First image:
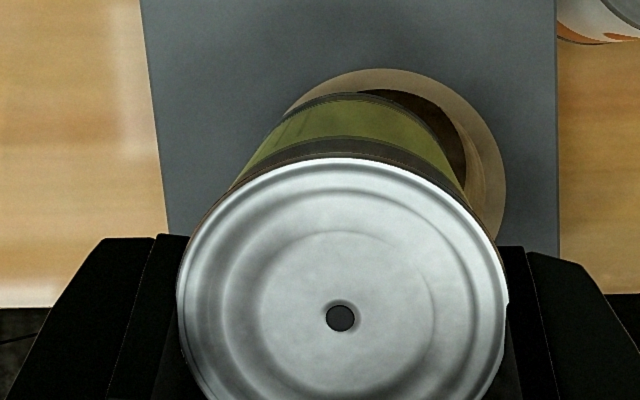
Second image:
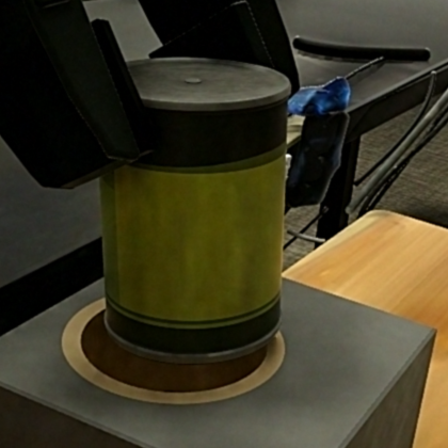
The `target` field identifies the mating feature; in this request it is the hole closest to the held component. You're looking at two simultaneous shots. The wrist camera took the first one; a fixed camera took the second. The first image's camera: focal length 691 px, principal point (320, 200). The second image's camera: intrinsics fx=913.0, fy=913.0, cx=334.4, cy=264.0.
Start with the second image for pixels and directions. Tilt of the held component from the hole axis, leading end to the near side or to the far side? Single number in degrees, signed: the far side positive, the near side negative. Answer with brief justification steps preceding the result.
If it were straight, the held component would be seen about 60° from end-on
It's seen about 62° from end-on
Its back end leans 62 - 60 = 2° to the far side, so its leading end points to the near side
Answer: -2

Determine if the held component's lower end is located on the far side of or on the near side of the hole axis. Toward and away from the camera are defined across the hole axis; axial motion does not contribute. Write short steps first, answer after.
Leading end at (194, 320), hole at (175, 339)
Gap along the axis ≈ 3.0 mm
Pushed straight in, it lands at (193, 330)
Its miss has a component of 10.0 px to the far side
Scale that way ≈ 2.1 px/mm
Offset = 10.0 / 2.1 = 4.8 mm
Answer: Far side

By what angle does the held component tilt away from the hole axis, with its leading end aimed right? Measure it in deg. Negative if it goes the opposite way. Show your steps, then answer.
Leading end at (194, 320)
50 mm back along its center line: (193, 125)
If it were straight, that would be at (208, 128)
The difference has a component of 15.7 px left
At about 4.48 px/mm, that's 15.7 / 4.48 = 3.5 mm
Its back end leans asin(3.5 / 50) = 4° that way, so its leading end points right
Answer: 4
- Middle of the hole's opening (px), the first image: (379, 194)
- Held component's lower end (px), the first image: (350, 194)
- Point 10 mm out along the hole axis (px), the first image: (380, 204)
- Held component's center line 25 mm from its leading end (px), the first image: (347, 231)
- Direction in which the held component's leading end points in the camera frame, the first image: [0.06, -0.28, 0.96]
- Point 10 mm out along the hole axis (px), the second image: (178, 304)
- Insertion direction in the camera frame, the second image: [-0.13, 0.89, 0.44]
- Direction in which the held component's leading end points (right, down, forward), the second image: [-0.06, 0.91, 0.41]
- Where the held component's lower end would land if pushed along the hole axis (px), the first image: (350, 191)

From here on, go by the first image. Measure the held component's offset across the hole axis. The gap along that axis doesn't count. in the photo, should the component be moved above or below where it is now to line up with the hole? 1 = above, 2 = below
2

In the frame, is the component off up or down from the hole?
up

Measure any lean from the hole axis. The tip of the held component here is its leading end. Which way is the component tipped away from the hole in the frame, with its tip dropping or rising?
rising

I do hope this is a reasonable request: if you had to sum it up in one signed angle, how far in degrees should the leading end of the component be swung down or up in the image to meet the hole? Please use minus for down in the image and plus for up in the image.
-5°
